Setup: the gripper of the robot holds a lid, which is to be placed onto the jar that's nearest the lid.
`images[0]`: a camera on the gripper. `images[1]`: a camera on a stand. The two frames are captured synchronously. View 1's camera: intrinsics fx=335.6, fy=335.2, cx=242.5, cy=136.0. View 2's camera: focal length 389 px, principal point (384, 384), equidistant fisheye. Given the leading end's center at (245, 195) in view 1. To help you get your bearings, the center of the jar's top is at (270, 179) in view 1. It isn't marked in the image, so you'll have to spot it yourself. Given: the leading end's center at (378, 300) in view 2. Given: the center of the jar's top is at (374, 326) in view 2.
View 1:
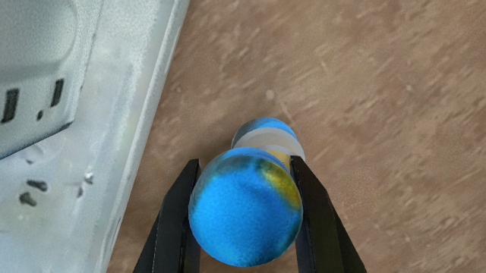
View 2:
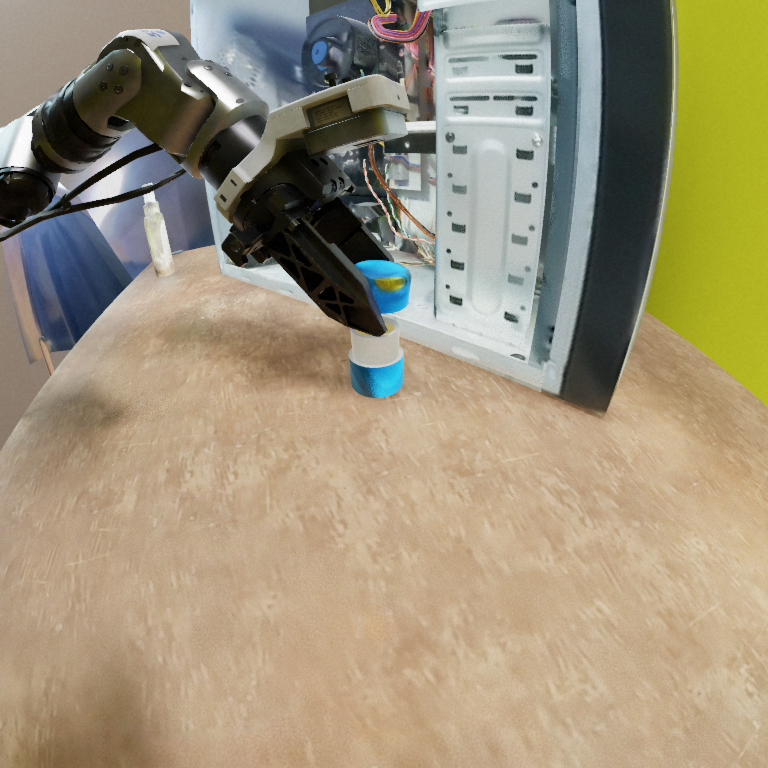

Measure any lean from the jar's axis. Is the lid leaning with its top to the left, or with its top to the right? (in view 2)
Top to the right
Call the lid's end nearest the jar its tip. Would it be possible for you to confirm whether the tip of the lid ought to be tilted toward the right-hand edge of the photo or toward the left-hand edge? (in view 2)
It ought to be tilted toward the right-hand edge.
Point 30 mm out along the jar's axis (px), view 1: (278, 220)
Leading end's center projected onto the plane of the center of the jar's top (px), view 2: (379, 319)
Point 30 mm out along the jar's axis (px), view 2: (372, 275)
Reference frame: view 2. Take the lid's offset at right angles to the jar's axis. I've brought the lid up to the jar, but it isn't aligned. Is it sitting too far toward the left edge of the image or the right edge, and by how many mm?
The right edge, 3 mm
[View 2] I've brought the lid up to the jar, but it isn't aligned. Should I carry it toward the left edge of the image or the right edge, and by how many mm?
The left edge, 3 mm
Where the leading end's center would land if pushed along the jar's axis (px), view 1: (245, 181)
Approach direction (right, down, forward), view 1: [0.00, -0.27, 0.96]
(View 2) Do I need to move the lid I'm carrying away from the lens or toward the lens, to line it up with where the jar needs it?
I need to move it toward the lens.
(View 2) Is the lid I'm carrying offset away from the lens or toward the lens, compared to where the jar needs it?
It's offset away from the lens.
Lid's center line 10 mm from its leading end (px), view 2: (380, 284)
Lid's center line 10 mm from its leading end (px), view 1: (245, 205)
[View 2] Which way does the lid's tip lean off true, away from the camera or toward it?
Away
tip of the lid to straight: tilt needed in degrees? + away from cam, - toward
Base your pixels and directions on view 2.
-2°
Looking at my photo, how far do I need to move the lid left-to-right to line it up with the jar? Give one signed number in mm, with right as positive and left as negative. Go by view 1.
+9 mm
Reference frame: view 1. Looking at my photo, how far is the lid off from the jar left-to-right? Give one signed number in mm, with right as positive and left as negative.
-9 mm
